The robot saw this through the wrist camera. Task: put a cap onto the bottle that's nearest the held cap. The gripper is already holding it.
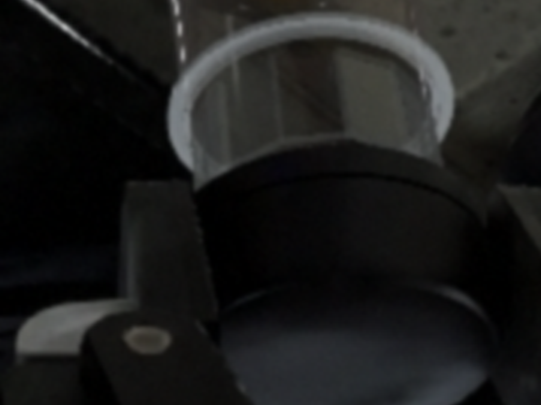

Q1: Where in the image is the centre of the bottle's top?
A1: (320, 212)
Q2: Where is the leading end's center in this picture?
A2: (321, 236)
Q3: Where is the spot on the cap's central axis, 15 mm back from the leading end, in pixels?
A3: (336, 343)
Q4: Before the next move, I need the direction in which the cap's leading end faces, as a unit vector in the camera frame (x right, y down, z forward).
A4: [-0.01, -0.75, 0.66]
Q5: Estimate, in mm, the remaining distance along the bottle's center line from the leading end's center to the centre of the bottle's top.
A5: 8.5 mm
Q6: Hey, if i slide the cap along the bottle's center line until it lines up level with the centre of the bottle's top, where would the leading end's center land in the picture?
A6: (314, 181)
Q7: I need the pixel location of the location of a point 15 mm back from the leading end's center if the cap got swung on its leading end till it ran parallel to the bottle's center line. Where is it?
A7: (335, 341)
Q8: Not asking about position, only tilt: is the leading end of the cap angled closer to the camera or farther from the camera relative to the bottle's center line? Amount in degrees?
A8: Closer, 1 degree
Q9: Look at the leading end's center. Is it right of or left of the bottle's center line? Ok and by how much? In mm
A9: Left, 0.3 mm
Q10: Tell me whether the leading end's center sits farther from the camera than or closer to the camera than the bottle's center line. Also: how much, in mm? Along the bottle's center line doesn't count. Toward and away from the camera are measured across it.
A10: Closer, 6.6 mm
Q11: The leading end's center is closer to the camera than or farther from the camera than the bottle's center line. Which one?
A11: Closer
